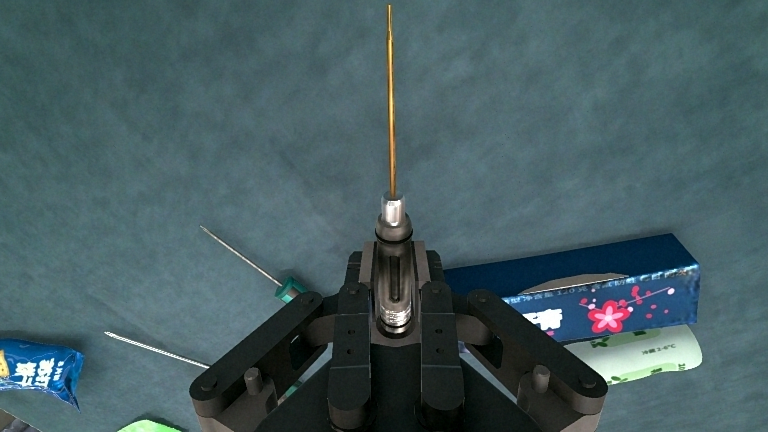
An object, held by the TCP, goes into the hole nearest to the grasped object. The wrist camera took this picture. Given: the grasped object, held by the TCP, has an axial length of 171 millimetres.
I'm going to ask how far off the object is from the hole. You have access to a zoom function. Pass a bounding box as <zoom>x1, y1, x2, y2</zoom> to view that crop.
<zoom>320, 230, 440, 350</zoom>
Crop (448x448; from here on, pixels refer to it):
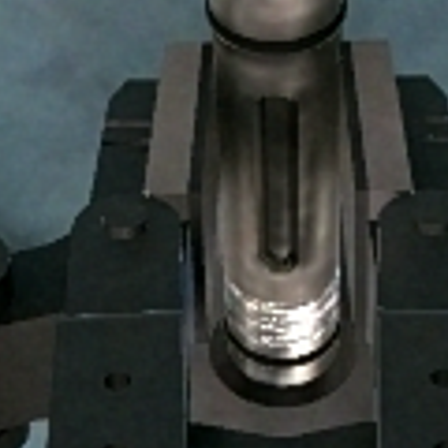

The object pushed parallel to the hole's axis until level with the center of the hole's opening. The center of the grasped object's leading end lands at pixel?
(283, 350)

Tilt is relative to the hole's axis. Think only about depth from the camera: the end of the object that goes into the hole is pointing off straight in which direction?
Away from the camera

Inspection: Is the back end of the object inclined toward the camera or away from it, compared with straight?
The back end is inclined 3° toward the camera.

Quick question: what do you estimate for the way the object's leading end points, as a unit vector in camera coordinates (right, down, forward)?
[0.03, 0.80, 0.60]

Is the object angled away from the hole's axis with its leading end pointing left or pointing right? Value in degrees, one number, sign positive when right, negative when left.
0

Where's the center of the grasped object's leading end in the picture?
(283, 345)

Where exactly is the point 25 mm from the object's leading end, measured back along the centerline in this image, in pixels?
(280, 236)

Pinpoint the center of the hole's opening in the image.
(282, 347)

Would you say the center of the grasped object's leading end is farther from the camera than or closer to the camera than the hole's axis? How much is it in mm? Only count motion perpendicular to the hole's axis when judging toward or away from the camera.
0.6 mm closer

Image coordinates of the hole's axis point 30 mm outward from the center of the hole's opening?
(279, 206)

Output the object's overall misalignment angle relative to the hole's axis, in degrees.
3
